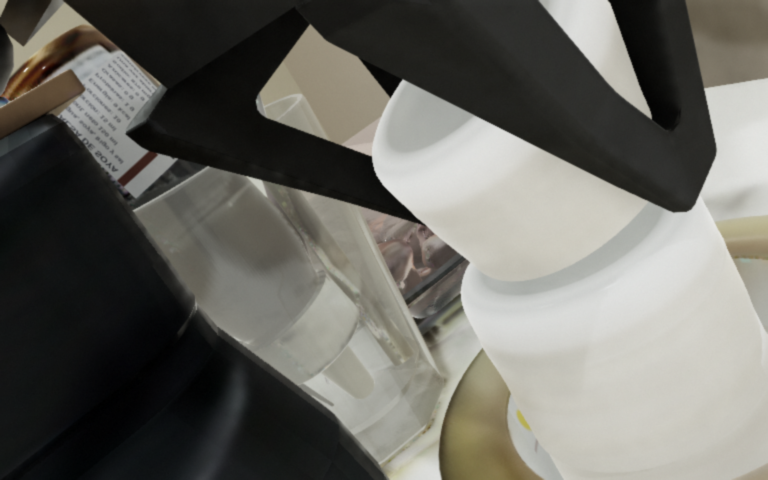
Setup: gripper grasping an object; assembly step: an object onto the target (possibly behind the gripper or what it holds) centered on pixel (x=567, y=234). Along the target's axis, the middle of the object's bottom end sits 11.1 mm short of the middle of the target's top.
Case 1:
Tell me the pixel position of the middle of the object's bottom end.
x=565, y=170
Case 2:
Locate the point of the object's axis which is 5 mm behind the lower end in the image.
x=550, y=155
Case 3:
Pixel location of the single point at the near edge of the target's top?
x=592, y=289
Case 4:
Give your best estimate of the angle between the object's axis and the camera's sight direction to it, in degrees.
58°
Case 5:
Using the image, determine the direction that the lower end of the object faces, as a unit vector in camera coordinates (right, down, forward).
[0.71, 0.57, 0.42]
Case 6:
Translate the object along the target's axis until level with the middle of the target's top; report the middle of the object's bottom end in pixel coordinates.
x=587, y=215
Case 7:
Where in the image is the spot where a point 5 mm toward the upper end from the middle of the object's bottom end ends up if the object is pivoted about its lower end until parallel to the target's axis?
x=554, y=150
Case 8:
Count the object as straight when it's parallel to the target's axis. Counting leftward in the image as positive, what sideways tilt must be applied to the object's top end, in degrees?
-16°
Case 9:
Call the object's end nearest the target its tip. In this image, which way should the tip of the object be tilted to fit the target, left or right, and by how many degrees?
Left, 16 degrees
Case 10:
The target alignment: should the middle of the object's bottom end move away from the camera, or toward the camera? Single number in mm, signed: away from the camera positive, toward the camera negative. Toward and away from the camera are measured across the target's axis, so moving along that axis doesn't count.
-4.2
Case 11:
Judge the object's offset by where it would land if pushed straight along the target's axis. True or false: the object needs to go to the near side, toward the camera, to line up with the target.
True
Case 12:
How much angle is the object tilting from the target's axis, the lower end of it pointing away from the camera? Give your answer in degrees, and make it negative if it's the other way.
12
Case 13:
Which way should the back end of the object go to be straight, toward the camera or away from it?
Away from the camera, by 12°.
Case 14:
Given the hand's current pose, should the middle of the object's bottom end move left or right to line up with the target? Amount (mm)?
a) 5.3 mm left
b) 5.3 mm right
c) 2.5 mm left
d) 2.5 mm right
a
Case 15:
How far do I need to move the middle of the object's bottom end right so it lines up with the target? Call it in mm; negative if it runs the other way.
-5.3
